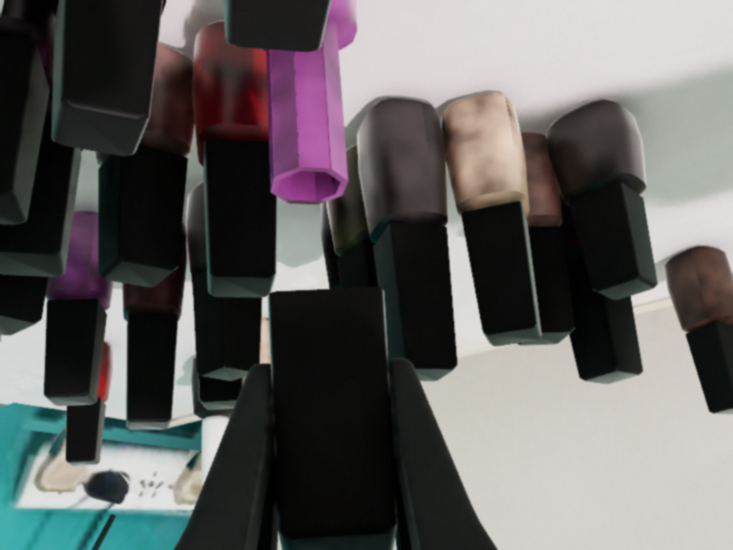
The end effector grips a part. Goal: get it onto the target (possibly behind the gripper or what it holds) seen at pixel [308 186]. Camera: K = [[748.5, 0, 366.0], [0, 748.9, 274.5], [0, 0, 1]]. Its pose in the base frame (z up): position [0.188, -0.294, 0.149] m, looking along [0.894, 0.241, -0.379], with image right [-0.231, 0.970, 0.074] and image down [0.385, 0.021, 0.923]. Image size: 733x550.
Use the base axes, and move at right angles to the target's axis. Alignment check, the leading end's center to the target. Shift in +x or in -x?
+x
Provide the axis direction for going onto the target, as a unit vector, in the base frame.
[0.00, 0.00, -1.00]
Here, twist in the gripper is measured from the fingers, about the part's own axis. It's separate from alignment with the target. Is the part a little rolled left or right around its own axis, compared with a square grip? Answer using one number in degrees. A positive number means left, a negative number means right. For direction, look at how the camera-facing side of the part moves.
-1
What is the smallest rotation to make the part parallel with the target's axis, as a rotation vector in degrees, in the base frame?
[-3, 14, 0]
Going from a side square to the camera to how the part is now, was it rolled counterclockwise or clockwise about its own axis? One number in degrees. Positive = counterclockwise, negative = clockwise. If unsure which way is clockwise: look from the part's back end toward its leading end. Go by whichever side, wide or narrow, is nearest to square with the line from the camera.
-1
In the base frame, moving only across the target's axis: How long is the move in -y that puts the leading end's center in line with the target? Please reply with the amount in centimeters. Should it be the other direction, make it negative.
0.19
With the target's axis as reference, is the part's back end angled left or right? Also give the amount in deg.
0°
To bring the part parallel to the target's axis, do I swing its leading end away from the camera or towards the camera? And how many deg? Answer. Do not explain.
towards, 15°
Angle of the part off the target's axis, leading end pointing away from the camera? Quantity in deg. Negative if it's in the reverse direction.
15
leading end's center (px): x=327, y=321
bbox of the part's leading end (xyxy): [266, 286, 384, 353]
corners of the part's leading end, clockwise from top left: x=266, y=291, x=384, y=286, x=379, y=347, x=275, y=353
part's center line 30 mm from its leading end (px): x=335, y=485
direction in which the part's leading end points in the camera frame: [-0.08, -0.80, 0.60]
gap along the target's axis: 2.75 cm
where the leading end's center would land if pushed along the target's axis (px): x=319, y=185
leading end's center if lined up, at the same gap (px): x=315, y=322
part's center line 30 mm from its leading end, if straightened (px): x=337, y=496
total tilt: 15°
